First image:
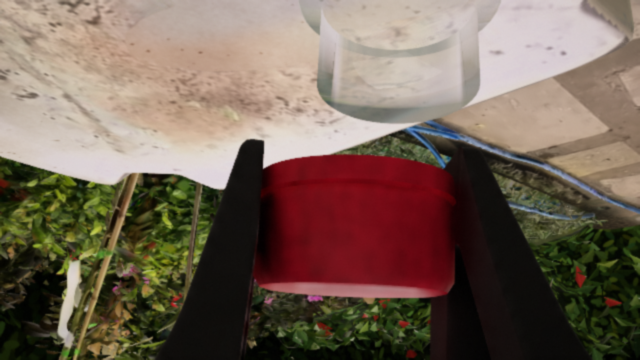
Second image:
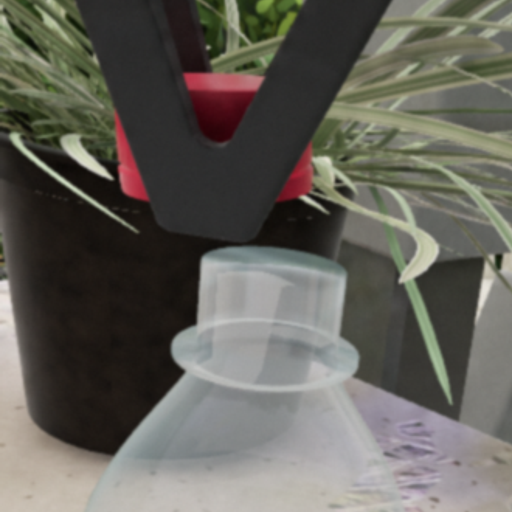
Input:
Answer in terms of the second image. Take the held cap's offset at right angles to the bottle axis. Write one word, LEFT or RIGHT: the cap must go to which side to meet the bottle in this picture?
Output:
RIGHT
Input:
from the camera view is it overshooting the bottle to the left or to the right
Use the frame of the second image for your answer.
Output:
to the left
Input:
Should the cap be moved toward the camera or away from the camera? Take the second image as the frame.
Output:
toward the camera
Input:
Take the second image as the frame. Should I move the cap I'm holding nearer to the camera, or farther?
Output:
I should move it nearer.
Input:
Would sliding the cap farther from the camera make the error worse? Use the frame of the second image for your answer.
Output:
Yes
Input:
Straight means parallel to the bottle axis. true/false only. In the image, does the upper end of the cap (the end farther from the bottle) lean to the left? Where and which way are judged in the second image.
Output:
true
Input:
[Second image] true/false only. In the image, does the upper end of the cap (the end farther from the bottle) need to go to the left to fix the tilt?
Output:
false
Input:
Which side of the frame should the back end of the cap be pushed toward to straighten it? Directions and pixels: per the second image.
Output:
Right
